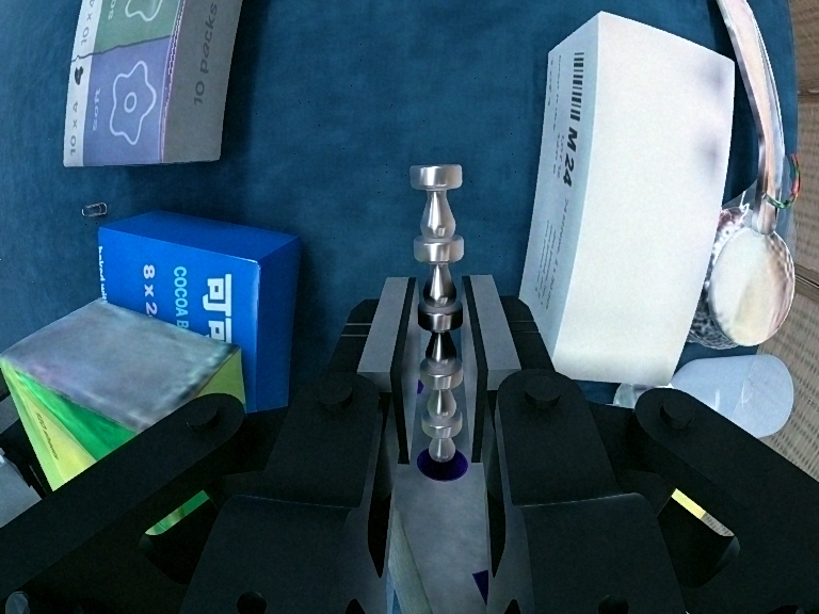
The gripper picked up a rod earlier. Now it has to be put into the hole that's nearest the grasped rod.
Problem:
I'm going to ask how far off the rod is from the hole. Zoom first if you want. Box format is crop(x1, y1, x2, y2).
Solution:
crop(350, 340, 520, 510)
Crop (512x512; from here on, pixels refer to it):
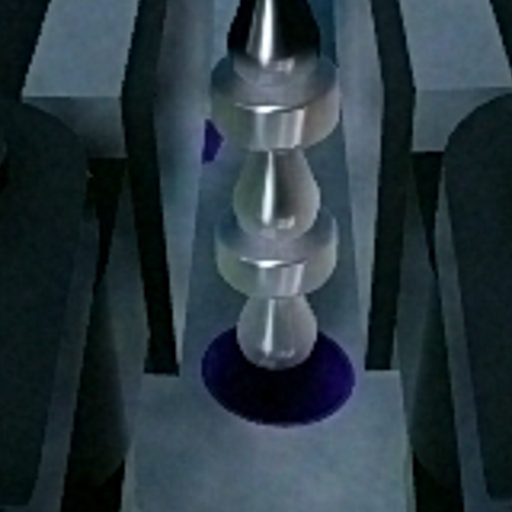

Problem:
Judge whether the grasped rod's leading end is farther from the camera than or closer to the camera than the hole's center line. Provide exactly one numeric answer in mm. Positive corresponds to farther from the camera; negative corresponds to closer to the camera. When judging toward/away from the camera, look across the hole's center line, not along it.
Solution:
0.5

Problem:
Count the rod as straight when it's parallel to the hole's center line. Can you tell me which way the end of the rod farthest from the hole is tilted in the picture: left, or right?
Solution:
Left

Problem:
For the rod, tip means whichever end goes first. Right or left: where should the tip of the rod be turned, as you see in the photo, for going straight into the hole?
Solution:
left

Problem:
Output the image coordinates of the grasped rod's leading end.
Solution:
(276, 350)

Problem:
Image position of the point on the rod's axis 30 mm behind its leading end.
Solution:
(274, 86)

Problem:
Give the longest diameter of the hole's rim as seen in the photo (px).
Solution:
141 px

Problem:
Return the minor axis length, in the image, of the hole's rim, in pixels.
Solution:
97 px

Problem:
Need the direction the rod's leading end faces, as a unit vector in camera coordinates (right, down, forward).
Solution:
[0.05, 0.93, 0.36]

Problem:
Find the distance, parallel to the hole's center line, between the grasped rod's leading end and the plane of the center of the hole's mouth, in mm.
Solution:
2.3 mm

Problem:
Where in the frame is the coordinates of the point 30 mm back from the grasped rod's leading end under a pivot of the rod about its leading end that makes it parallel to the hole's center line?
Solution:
(314, 87)

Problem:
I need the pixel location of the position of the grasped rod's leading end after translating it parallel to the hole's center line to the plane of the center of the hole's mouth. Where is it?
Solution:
(274, 367)

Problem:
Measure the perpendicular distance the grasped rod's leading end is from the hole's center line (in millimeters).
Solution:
0.7 mm
